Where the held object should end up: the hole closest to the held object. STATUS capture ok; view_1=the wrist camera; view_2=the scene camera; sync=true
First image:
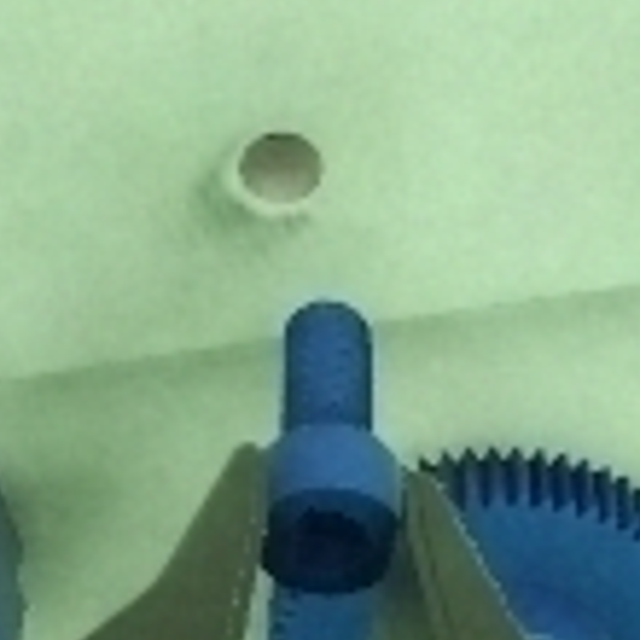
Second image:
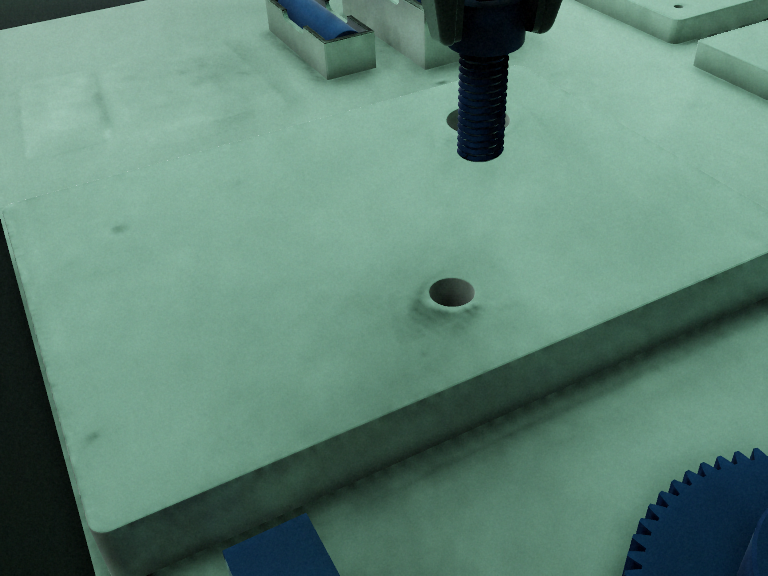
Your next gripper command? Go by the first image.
Shift the held object 5.1 mm left. Then slide it straight in.
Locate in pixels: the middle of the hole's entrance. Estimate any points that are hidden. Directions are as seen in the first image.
(281, 169)
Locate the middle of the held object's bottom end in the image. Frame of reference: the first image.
(327, 334)
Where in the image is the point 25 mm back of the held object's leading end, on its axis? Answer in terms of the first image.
(327, 518)
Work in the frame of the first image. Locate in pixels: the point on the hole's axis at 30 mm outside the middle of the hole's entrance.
(273, 334)
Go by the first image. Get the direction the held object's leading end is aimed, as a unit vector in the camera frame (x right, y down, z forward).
[-0.04, -0.63, 0.77]
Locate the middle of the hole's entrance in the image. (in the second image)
(452, 291)
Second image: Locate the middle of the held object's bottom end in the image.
(480, 151)
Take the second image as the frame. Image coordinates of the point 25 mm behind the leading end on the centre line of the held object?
(485, 11)
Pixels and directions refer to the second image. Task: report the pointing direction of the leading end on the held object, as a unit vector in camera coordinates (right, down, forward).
[0.04, 0.77, 0.63]
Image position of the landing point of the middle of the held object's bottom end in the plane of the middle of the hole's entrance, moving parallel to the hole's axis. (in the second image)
(475, 285)
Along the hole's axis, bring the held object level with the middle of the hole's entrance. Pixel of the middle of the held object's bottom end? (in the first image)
(328, 168)
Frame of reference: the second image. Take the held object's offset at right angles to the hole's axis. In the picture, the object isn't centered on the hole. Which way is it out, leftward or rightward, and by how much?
Rightward, 4.7 mm
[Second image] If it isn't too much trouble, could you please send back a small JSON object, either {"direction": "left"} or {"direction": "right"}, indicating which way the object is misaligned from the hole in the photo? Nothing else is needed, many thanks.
{"direction": "right"}
